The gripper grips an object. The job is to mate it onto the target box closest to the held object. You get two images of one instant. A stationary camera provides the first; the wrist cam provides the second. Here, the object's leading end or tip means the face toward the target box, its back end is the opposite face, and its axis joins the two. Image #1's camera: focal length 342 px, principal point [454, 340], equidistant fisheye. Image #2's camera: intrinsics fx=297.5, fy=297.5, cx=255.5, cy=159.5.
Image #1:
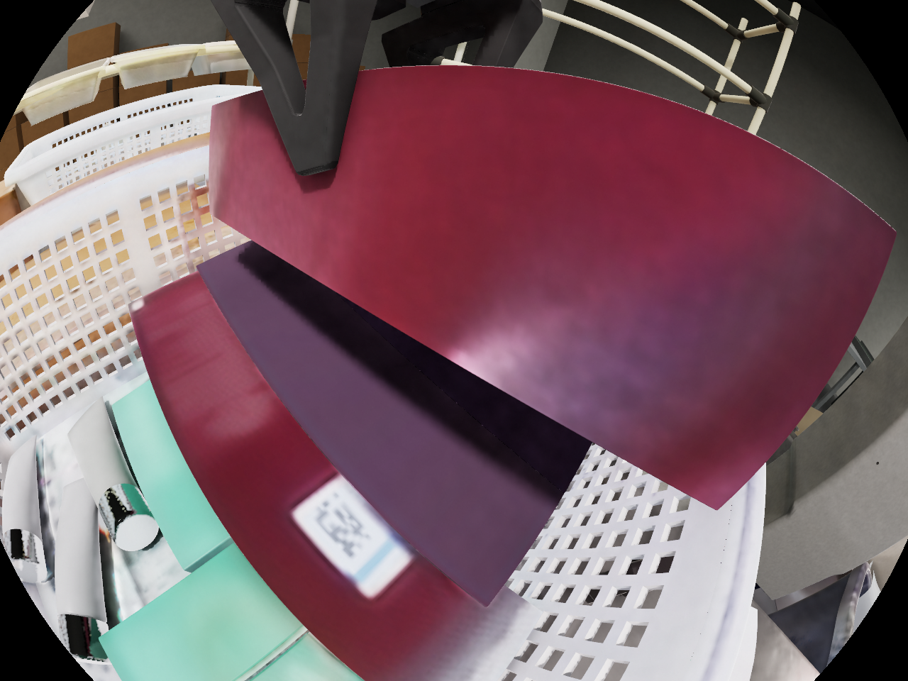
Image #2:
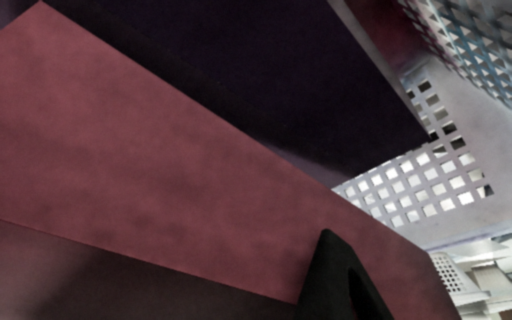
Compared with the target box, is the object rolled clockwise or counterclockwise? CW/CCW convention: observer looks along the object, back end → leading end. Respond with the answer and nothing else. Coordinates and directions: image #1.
Counterclockwise
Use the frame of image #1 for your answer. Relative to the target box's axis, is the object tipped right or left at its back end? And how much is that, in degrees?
Left, 1 degree
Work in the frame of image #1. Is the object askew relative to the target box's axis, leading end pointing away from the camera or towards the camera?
Towards
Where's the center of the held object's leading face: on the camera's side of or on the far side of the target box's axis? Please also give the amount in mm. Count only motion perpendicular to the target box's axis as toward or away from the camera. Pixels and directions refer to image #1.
Far side, 0.2 mm
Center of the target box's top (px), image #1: [327, 354]
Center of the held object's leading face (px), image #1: [385, 259]
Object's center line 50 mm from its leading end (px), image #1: [407, 106]
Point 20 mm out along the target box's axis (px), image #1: [326, 318]
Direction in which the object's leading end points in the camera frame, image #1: [-0.19, 0.82, 0.54]
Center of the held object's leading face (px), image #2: [278, 211]
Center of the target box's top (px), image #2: [230, 137]
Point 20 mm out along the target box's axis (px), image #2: [233, 168]
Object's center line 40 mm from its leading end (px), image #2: [291, 299]
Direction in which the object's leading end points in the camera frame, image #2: [-0.07, -0.71, 0.70]
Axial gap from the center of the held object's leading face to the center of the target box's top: 47.8 mm
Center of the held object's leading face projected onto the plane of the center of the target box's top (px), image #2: [265, 132]
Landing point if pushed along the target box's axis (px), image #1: [372, 355]
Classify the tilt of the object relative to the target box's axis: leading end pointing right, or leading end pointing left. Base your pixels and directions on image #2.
Right
